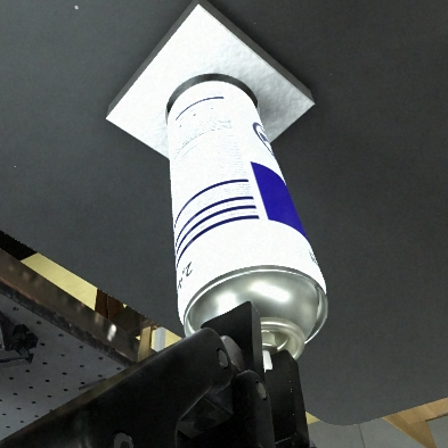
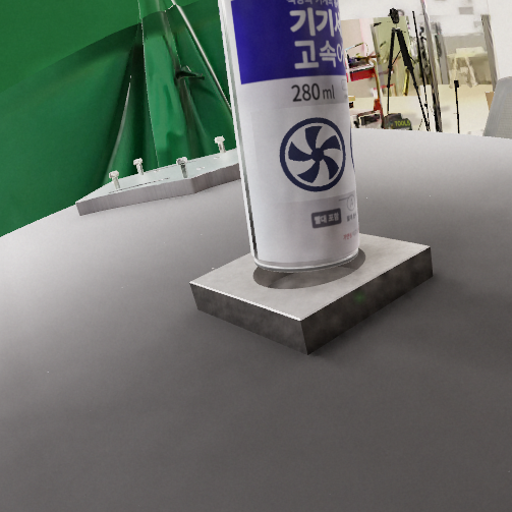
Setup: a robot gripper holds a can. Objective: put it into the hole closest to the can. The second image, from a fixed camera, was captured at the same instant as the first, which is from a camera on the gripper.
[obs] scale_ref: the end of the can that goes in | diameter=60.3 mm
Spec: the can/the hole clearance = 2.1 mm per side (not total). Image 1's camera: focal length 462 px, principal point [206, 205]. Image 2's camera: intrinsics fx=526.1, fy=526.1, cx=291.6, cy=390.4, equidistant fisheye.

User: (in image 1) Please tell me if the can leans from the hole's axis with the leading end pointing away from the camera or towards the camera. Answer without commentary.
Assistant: Away
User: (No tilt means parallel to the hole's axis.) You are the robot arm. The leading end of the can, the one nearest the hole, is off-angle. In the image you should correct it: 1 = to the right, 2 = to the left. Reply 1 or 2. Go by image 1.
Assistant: 1
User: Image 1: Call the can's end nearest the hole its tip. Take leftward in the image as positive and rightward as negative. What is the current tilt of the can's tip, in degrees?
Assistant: 5°
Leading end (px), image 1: [212, 121]
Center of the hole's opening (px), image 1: [212, 116]
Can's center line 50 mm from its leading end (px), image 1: [220, 160]
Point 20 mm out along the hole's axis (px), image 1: [213, 133]
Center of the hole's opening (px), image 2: [308, 264]
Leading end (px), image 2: [306, 256]
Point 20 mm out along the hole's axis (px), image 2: [302, 231]
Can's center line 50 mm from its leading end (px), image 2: [297, 168]
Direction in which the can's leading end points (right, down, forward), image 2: [0.11, 0.85, 0.51]
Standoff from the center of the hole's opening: 5.1 mm
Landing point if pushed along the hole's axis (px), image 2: [308, 264]
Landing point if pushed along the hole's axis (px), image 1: [211, 117]
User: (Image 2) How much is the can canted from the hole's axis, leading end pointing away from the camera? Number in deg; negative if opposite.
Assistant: -4
